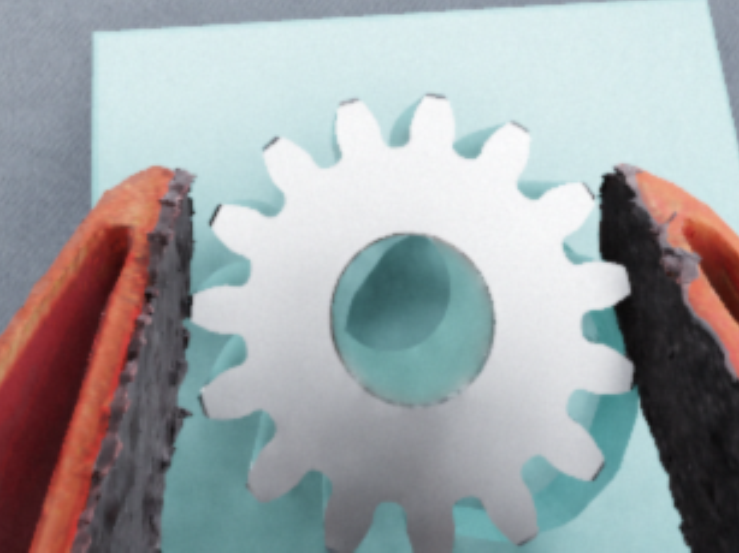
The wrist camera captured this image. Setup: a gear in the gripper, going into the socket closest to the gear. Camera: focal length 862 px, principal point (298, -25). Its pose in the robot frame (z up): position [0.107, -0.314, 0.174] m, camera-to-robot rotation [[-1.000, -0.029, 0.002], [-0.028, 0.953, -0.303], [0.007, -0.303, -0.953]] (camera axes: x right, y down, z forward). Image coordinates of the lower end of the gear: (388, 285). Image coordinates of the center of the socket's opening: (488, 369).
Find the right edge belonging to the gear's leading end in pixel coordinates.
(562, 286)
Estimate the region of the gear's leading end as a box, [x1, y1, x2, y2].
[217, 113, 561, 476]
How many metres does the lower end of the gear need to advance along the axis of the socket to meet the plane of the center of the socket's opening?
Can't tell exactly from nearly end-on: roughly 0.0120 to 0.0270 m. A side view would help.
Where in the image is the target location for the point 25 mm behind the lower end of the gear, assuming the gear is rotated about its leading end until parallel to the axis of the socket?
(416, 296)
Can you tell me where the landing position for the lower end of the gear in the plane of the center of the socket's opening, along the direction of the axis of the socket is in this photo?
(372, 279)
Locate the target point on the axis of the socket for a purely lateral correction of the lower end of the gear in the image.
(530, 394)
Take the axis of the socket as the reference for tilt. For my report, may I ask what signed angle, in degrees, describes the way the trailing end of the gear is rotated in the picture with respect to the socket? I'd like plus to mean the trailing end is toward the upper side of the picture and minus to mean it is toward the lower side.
-4°
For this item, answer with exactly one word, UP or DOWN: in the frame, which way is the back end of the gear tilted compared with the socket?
DOWN
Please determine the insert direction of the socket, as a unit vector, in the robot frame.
[0.00, 0.00, -1.00]
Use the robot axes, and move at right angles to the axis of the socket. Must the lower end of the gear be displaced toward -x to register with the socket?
Yes
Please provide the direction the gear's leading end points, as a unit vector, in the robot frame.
[-0.02, -0.08, -1.00]
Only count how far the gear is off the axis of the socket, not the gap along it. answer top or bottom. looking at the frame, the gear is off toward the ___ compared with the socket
top
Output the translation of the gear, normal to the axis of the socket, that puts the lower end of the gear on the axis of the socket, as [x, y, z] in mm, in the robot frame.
[-16.8, 11.8, 0.0]
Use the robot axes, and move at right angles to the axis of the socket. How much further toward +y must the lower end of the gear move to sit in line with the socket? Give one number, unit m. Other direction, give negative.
0.0118
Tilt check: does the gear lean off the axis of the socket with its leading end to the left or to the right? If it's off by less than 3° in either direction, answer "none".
none
